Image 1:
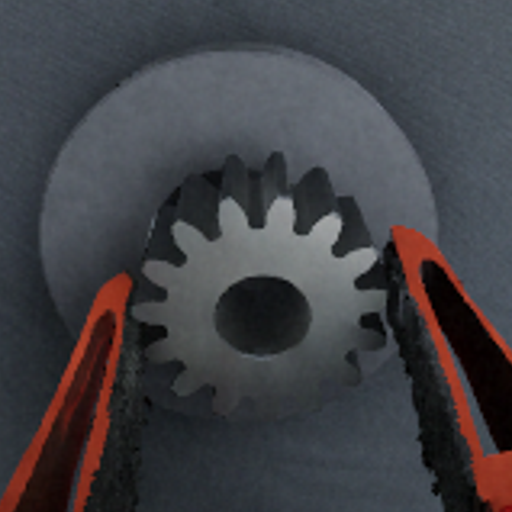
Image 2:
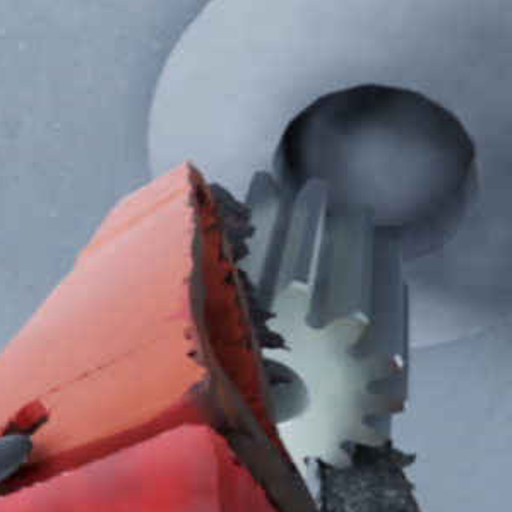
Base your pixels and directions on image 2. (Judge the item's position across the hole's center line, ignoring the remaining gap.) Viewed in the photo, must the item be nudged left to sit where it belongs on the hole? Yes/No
No
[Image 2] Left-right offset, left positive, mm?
14.7 mm
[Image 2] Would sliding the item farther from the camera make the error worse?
Yes
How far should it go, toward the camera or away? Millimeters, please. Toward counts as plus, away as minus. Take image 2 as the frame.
+1.2 mm
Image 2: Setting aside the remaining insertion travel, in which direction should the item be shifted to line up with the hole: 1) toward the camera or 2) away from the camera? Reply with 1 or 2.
1
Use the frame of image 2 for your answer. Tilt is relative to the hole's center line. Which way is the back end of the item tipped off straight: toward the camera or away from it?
The back end is tipped toward the camera.
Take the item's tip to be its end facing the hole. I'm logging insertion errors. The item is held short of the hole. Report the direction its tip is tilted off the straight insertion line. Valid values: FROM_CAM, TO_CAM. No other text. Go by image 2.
FROM_CAM
